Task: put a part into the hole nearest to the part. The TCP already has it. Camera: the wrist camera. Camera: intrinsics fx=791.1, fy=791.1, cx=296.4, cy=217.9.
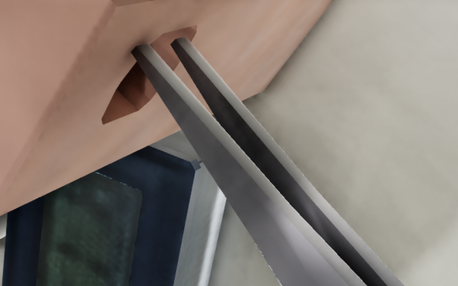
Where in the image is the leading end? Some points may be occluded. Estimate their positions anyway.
(159, 44)

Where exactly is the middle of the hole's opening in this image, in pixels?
(149, 74)

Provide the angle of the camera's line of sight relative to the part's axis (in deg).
73 degrees

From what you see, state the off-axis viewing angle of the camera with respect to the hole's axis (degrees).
73 degrees

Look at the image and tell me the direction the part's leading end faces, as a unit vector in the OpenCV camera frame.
[-0.59, -0.80, 0.02]

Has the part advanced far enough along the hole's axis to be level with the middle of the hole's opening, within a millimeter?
yes

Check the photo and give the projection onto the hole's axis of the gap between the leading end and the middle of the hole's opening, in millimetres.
0.3 mm

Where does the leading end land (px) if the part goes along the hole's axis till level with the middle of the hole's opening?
(156, 41)

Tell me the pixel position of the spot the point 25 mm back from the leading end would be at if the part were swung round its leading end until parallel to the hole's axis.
(371, 244)

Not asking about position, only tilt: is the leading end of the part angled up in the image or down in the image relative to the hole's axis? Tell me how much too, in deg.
up, 10 degrees

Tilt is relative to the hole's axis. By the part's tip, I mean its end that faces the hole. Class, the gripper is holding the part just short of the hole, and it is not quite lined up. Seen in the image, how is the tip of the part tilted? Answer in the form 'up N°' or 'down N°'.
up 10°

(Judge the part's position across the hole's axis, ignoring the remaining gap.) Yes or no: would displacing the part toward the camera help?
No

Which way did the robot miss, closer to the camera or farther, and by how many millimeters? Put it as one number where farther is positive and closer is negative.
-5.0 mm

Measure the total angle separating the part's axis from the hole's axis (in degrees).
10 degrees
